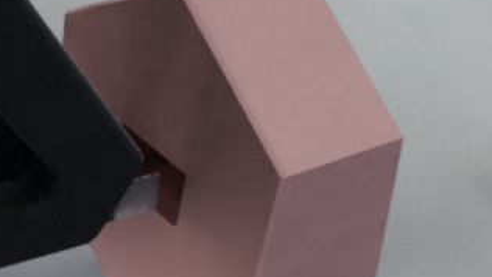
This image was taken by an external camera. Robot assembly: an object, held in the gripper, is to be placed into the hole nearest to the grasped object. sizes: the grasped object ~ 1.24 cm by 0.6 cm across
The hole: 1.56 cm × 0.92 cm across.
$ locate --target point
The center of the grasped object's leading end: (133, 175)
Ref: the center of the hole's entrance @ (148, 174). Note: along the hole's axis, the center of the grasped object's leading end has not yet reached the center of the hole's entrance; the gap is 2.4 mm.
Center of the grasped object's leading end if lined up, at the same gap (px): (135, 178)
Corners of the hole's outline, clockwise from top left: (121, 121), (186, 175), (176, 228), (114, 174)
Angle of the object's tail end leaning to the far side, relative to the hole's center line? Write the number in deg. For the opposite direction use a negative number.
2
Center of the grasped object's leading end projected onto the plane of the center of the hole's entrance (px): (146, 171)
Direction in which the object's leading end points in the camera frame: [0.85, -0.27, 0.45]
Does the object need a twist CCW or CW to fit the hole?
It needs a 7° twist CW.
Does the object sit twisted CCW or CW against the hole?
It sits twisted 7° CCW.
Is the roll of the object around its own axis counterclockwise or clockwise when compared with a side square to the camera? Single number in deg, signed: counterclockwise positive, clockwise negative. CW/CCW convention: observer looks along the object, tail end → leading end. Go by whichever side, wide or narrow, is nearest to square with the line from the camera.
-31
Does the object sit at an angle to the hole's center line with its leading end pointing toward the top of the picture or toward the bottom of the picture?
Down
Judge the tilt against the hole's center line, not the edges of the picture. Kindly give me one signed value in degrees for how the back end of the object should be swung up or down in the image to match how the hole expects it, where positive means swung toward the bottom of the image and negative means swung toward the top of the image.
+3°
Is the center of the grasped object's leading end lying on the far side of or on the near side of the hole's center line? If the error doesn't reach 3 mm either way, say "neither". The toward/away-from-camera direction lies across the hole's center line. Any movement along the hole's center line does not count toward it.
neither
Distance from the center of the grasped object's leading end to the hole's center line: 1 mm
